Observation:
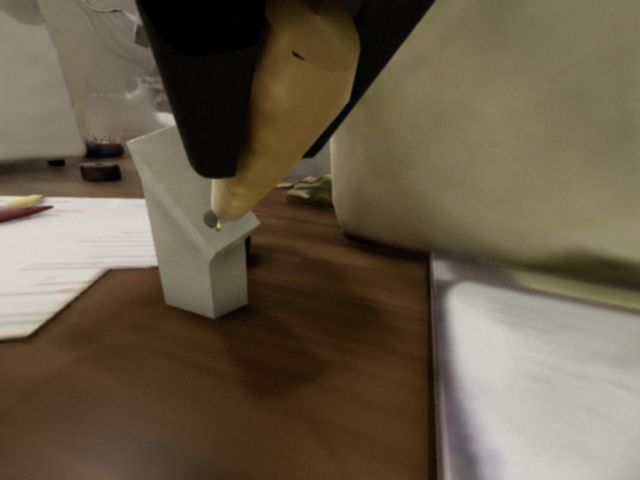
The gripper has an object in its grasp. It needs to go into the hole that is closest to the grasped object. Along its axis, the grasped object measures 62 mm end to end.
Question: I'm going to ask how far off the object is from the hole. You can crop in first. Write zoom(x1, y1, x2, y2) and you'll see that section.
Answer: zoom(170, 170, 270, 270)
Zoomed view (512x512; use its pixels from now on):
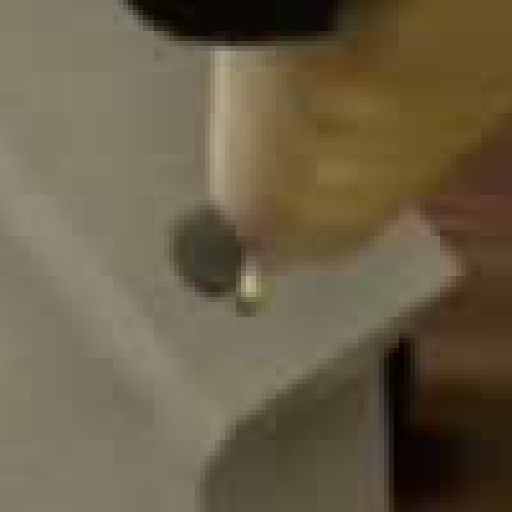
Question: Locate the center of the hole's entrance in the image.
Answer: (220, 250)
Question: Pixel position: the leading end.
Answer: (245, 307)
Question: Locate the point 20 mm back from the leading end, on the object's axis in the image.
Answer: (295, 202)
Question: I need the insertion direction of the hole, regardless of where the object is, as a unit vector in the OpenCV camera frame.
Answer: [-0.45, 0.19, 0.87]
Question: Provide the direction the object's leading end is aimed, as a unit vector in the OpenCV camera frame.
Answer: [-0.45, 0.18, 0.88]
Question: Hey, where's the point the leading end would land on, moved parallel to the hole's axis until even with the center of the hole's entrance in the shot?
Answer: (230, 341)
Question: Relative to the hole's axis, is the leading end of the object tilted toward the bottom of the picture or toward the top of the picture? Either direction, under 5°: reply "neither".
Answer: neither
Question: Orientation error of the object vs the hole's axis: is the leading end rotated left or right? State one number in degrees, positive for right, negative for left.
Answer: 0.0
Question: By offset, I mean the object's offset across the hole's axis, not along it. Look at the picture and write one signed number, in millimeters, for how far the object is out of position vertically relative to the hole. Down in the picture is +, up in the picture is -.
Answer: +5.5 mm
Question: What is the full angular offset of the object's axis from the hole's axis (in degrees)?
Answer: 1.1
